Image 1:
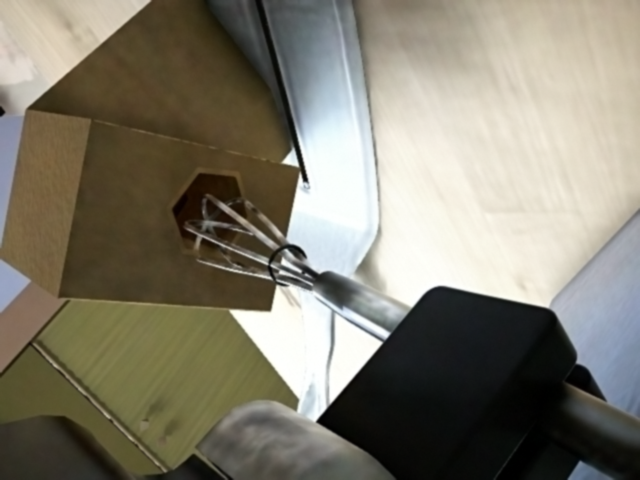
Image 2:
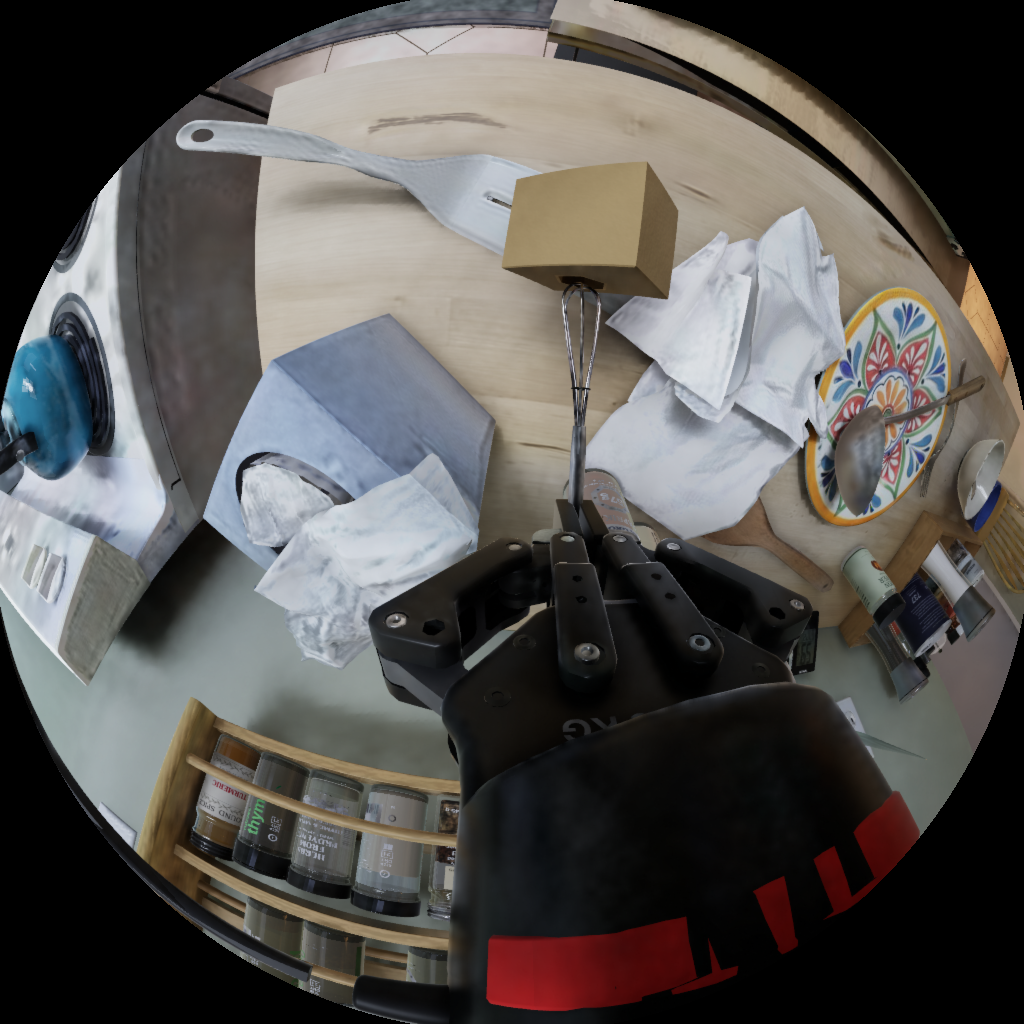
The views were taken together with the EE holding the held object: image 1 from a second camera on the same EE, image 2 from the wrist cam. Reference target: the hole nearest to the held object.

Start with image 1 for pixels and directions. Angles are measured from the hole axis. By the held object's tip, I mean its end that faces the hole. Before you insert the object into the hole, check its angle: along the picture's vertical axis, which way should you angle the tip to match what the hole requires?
Down
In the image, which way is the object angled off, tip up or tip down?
Tip up
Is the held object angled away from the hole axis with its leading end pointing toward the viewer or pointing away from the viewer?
away
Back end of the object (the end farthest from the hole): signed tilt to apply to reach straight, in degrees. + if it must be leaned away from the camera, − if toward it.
10°
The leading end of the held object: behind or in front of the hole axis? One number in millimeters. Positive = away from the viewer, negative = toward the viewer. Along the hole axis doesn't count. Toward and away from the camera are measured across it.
-1.1
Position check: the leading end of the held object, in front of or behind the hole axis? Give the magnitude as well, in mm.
in front, 1.1 mm
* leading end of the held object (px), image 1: [206, 222]
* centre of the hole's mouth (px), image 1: [211, 213]
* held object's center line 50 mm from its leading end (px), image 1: [291, 268]
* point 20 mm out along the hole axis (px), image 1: [255, 226]
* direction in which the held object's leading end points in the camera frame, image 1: [-0.47, -0.20, 0.86]
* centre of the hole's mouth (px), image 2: [581, 282]
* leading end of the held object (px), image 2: [581, 282]
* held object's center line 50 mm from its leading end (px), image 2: [580, 391]
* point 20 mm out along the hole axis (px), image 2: [575, 324]
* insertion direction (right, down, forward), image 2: [0.14, -0.90, -0.40]
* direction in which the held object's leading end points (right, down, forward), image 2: [0.02, -0.96, -0.27]
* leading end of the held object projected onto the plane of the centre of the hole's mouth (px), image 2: [581, 281]
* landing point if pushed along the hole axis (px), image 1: [205, 222]
